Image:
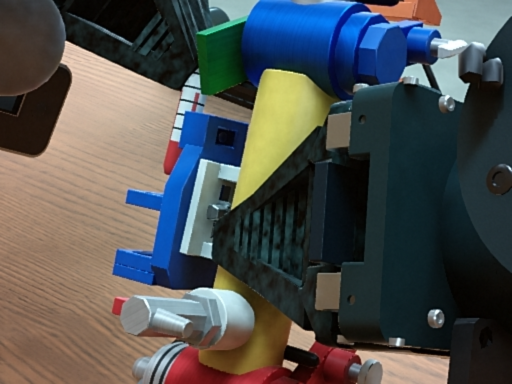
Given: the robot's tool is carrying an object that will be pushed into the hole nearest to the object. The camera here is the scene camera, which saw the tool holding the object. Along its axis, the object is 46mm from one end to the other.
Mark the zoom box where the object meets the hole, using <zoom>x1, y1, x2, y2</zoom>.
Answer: <zoom>110, 90, 250, 230</zoom>
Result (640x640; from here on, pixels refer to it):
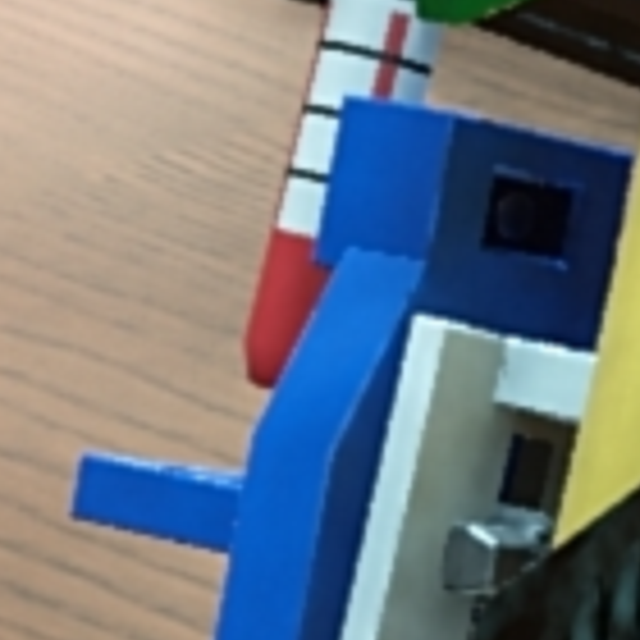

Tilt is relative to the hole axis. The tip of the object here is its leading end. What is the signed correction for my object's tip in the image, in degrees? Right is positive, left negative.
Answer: 3°

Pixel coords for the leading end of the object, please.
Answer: (290, 394)

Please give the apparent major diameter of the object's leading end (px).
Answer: 102 px

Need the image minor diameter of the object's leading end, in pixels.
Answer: 2 px

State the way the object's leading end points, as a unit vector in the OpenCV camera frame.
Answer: [-0.24, 0.97, -0.02]

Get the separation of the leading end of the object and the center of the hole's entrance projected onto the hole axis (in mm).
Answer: 7.2 mm

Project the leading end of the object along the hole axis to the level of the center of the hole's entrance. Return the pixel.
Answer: (272, 487)
